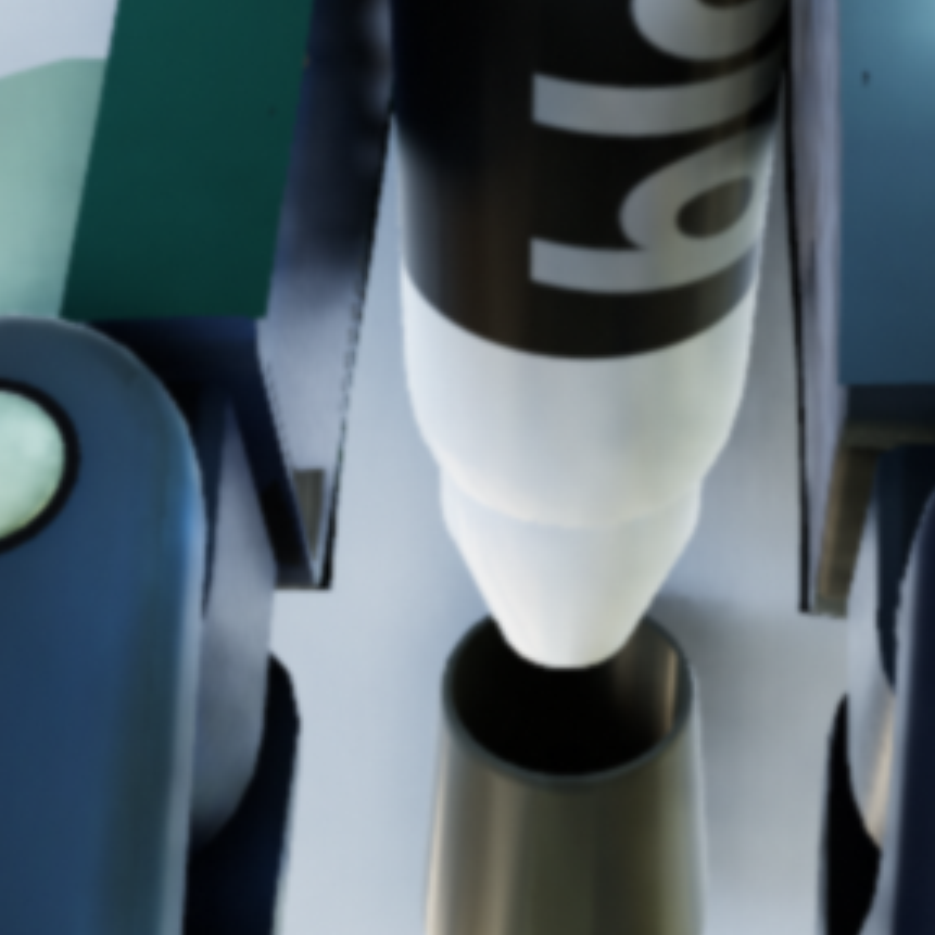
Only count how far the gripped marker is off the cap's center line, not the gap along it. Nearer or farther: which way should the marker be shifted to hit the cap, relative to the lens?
Farther
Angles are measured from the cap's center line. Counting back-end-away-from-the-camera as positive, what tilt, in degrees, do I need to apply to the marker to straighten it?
3 degrees
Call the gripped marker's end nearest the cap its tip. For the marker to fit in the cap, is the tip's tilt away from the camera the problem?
Yes
